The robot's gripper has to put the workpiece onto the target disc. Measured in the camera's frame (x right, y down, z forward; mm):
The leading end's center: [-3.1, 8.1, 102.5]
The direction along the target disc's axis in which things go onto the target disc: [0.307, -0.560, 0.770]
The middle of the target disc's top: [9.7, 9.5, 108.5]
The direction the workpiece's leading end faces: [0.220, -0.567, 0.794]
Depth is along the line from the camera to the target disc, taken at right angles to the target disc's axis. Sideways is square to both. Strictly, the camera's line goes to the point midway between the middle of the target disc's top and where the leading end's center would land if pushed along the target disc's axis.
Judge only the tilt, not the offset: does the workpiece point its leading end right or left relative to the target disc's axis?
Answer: left
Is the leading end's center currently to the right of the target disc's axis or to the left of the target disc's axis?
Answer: left
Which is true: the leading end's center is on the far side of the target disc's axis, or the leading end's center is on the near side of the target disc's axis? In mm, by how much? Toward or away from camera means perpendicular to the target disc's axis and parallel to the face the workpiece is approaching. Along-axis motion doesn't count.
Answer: near side, 1.2 mm
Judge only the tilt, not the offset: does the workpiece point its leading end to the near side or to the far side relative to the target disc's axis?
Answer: far side
